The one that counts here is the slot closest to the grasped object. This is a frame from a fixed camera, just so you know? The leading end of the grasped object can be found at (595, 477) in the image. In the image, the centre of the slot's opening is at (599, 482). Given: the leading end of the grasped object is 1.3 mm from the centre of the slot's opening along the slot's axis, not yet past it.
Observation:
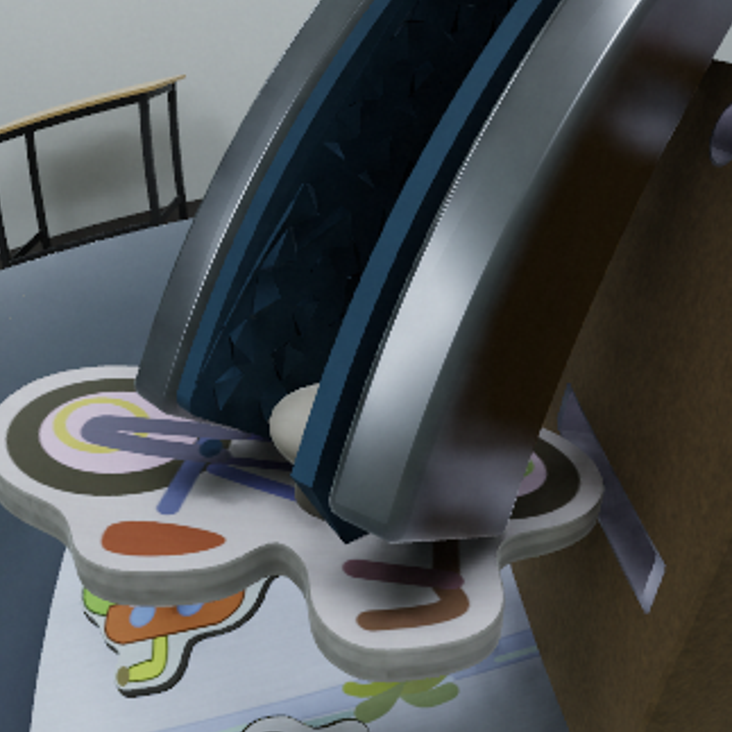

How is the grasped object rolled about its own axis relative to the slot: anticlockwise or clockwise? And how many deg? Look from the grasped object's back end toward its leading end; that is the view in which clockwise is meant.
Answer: anticlockwise, 9 degrees
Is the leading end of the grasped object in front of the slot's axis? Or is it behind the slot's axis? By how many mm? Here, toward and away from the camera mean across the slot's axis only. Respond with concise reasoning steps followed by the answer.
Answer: Leading end at (595, 477), slot at (599, 482)
Gap along the axis ≈ 1.3 mm
Pushed straight in, it lands at (604, 477)
Its miss has a component of 5.5 px toward the viewer
Scale that way ≈ 3.23 px/mm
Offset = 5.5 / 3.23 = 1.7 mm
So: in front, 1.7 mm
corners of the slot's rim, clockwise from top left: (571, 390), (657, 555), (640, 600), (559, 430)
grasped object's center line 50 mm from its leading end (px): (166, 437)
